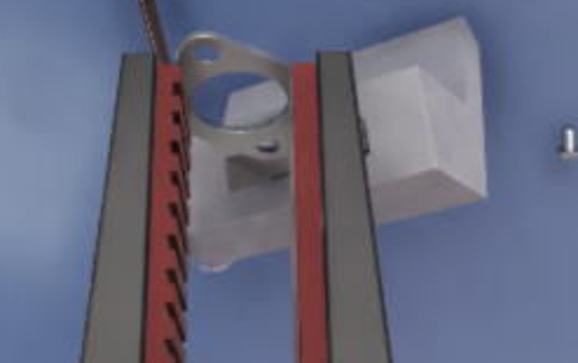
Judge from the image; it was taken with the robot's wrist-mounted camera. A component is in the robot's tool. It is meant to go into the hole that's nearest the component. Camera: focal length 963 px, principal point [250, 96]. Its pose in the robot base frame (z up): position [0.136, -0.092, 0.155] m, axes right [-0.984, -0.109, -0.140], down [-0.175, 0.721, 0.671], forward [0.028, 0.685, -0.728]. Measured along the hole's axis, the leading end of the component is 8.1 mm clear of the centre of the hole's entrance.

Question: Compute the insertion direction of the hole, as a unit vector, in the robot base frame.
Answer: [-0.51, 0.70, -0.50]

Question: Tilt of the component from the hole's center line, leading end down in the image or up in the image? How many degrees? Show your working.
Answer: Leading end at [277, 156]
30 mm back along its center line: [195, 35]
If it were straight, that would be at [166, 106]
The difference has a component of 76.9 px up in the image
At about 7.72 px/mm, that's 76.9 / 7.72 = 10.0 mm
Its tail end leans asin(10.0 / 30) = 19° that way, so its leading end points down in the image
Answer: 19° down

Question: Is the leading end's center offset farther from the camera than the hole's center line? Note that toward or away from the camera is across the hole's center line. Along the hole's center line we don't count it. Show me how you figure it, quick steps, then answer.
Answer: Leading end at [277, 156], hole at [294, 155]
Gap along the axis ≈ 8.1 mm
Pushed straight in, it lands at [300, 166]
Its miss has a component of 10.2 px closer to the camera
Scale that way ≈ 5.39 px/mm
Offset = 10.2 / 5.39 = 1.9 mm
Answer: no

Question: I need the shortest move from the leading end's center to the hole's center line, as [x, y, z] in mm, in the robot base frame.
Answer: [1.2, -0.4, -1.8]

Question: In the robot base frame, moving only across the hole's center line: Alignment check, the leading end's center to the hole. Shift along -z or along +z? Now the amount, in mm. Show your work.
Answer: Move down in the image ≈ -1.2 mm, along [0.25, 0.67, 0.70]
Move farther from the camera ≈ 1.9 mm, along [0.82, 0.23, -0.52]
z: -1.2 × 0.7 + 1.9 × -0.52 = -1.8 mm
Answer: 1.8 mm -z
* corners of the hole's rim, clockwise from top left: [224, 158], [364, 116], [370, 152], [228, 192]
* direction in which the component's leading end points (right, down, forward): [0.38, 0.57, 0.73]
